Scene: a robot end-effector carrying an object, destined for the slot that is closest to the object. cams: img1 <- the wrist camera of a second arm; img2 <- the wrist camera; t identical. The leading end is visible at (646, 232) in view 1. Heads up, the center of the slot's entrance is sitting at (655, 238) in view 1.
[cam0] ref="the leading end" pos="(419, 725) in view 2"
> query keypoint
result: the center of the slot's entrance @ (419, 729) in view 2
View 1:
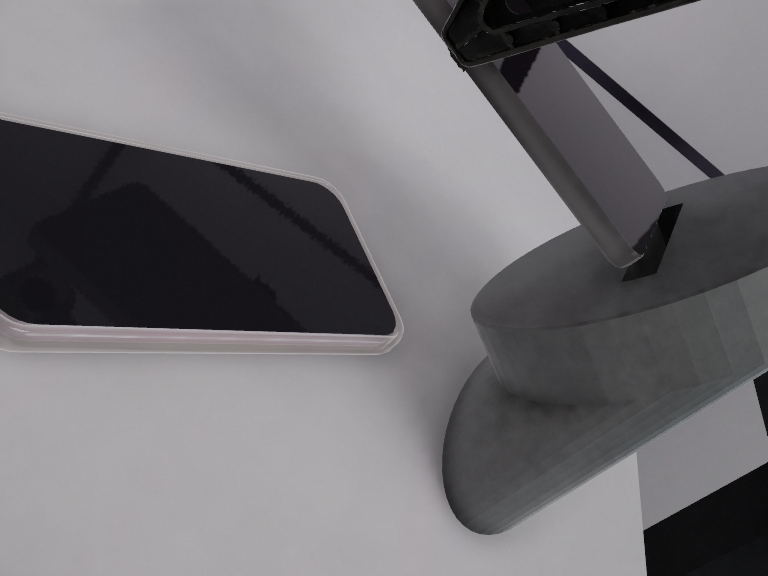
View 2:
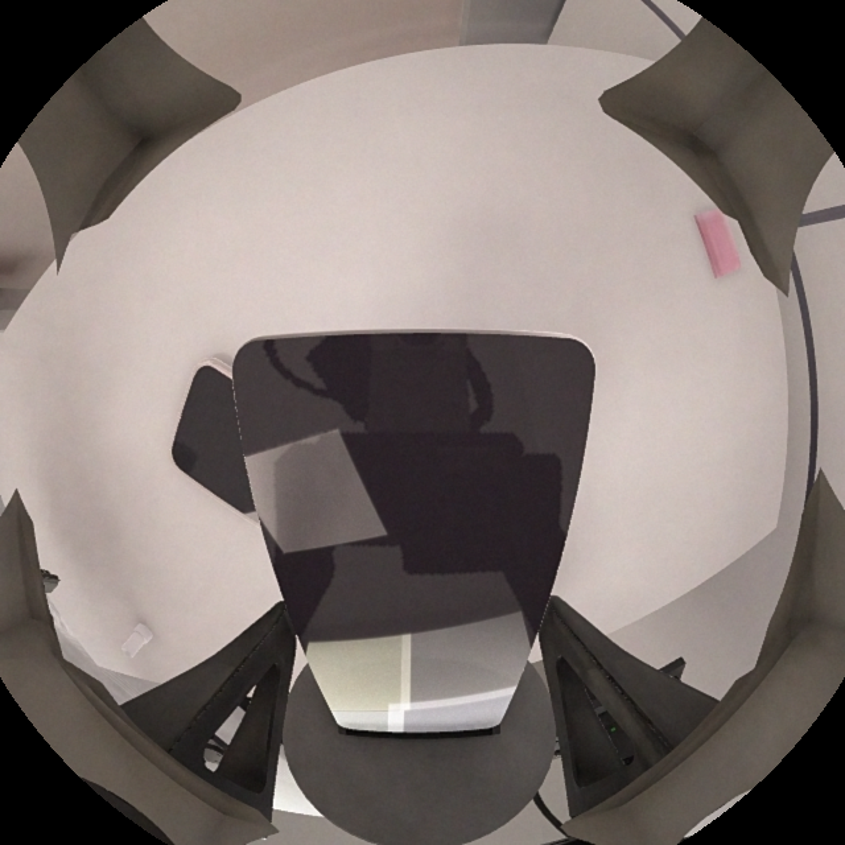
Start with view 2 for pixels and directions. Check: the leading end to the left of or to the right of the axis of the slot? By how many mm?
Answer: 0.1 mm left

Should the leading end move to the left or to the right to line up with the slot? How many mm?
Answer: 0.1 mm right

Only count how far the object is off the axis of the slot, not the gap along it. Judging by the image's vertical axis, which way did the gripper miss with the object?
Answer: Up

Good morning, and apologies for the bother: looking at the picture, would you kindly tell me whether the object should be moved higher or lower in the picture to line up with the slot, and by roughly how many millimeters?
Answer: Lower, by 1.9 mm

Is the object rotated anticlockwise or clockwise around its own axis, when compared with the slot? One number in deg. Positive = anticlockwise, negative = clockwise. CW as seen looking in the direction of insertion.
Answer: 0

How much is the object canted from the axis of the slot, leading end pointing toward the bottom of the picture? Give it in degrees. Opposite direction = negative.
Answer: 16

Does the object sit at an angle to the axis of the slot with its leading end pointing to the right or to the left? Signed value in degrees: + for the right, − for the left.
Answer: 1

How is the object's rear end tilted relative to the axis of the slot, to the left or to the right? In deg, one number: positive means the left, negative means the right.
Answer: 1
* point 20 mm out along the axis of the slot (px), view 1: (635, 184)
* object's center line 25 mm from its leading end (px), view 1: (603, 173)
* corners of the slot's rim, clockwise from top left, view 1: (654, 211), (683, 202), (656, 273), (620, 283)
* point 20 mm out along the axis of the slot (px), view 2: (419, 725)
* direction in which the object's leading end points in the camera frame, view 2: [0.00, 0.95, 0.31]
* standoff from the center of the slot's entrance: 3.0 mm
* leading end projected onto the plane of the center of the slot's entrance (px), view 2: (419, 725)
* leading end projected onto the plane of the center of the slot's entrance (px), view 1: (649, 240)

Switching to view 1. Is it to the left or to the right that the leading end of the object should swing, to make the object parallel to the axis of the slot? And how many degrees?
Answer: 16° left

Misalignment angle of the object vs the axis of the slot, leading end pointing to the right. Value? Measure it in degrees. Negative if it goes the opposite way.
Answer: 16
